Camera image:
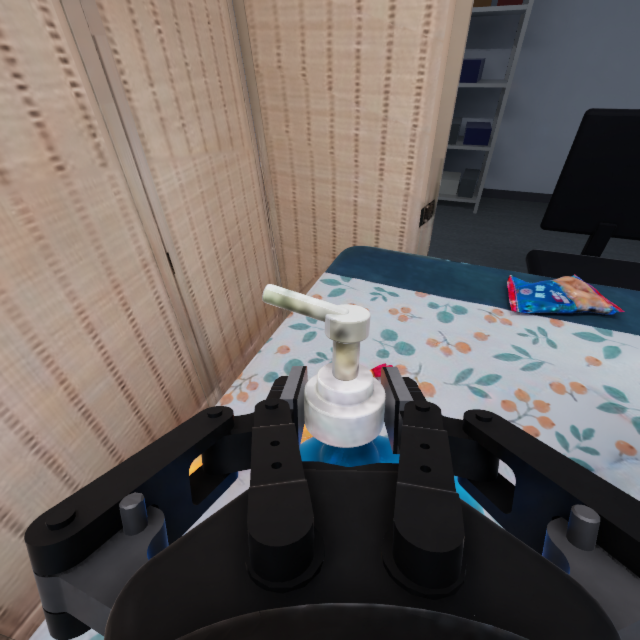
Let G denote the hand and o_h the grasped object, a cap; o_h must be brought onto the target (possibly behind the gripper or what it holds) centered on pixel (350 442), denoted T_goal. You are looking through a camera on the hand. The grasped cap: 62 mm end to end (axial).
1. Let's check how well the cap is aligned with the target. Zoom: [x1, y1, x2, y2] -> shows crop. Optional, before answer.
[230, 330, 420, 520]
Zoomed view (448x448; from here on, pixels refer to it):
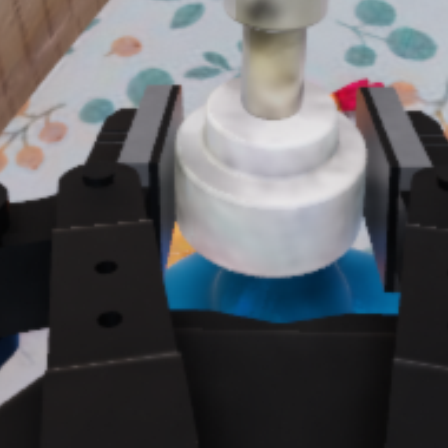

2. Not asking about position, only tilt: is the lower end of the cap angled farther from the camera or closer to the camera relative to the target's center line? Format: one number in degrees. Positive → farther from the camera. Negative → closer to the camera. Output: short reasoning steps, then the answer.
Lower end at x=267, y=210
30 mm back along its center line: x=273, y=77
If it were straight, that would be at x=271, y=103
The difference has a component of 30.6 px farther from the camera
At about 4.16 px/mm, that's 30.6 / 4.16 = 7.4 mm
Its top leans asin(7.4 / 30) = 14° that way, so its lower end points closer to the camera
Answer: -14

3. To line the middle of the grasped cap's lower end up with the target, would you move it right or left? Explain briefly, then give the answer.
Lower end at x=267, y=210, target at x=284, y=266
Gap along the axis ≈ 18.6 mm
Pushed straight on, it lands at x=265, y=264
Its miss has a component of 18.9 px left
Scale that way ≈ 4.83 px/mm
Offset = 18.9 / 4.83 = 3.9 mm
Answer: Right

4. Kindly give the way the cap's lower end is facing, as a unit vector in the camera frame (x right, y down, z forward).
[-0.01, 0.91, 0.41]

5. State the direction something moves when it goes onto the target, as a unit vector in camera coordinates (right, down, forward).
[0.02, 0.79, 0.62]
